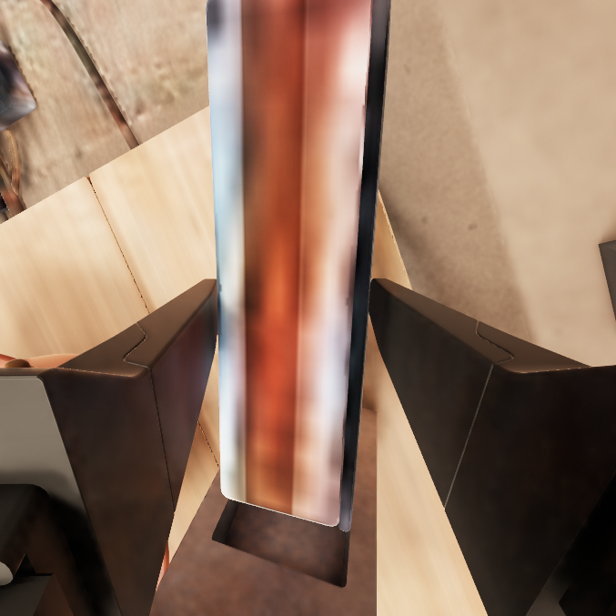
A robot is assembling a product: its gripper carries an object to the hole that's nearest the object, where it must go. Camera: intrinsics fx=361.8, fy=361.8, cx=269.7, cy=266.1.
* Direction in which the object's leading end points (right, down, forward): [-0.01, 0.97, 0.24]
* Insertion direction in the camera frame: [-0.08, 0.95, 0.29]
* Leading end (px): (301, 453)
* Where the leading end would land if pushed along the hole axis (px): (296, 487)
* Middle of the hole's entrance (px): (294, 487)
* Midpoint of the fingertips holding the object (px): (287, 295)
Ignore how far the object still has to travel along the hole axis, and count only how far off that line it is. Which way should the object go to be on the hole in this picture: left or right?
left
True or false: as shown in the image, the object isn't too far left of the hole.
True
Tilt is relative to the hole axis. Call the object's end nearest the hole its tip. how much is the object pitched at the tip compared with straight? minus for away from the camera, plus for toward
+2°
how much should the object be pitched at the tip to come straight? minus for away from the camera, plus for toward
-2°
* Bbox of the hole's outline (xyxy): [210, 423, 356, 589]
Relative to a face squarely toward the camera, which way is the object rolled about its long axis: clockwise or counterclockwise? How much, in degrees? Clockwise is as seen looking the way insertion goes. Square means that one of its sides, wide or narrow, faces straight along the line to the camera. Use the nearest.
Clockwise, 11°
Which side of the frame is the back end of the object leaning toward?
Left
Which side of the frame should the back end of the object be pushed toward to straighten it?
Right
